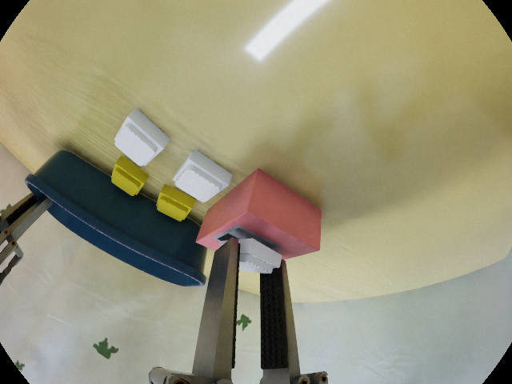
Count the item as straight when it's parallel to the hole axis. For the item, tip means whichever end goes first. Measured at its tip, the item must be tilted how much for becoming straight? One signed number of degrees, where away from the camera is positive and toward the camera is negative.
+4°

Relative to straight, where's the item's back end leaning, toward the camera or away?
It's leaning away from the camera.

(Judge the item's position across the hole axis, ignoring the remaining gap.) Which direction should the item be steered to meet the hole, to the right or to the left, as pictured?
It should be steered to the left.

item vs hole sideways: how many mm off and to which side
4 mm, right

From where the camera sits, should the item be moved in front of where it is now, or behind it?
behind
